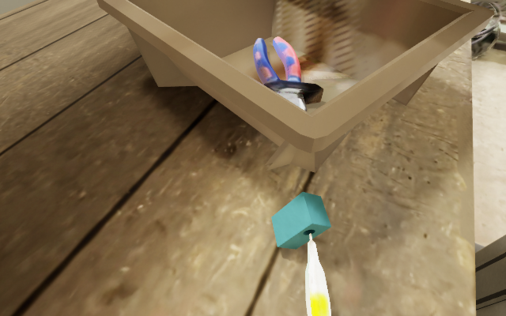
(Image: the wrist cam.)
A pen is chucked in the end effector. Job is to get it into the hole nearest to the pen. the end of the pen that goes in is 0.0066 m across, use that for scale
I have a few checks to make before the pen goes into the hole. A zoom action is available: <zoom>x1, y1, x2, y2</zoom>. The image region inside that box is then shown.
<zoom>270, 200, 370, 300</zoom>
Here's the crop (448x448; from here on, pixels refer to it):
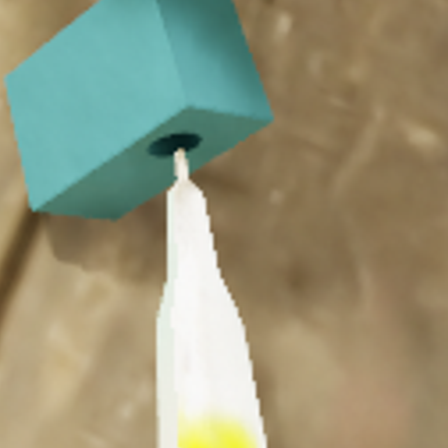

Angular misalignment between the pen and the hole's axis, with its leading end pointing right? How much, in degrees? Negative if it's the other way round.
9

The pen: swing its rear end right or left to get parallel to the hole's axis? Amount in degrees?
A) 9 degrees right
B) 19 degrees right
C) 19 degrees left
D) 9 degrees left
A

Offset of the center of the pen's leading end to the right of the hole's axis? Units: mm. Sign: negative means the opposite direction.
1
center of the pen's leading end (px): x=179, y=151
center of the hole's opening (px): x=174, y=145
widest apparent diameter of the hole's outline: 55 px
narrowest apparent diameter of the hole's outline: 21 px
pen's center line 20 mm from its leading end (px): x=193, y=268
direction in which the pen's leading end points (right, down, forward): [0.02, -0.78, 0.62]
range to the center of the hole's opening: 22.9 cm
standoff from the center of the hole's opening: 2 mm
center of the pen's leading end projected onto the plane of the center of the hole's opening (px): x=176, y=139
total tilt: 9 degrees
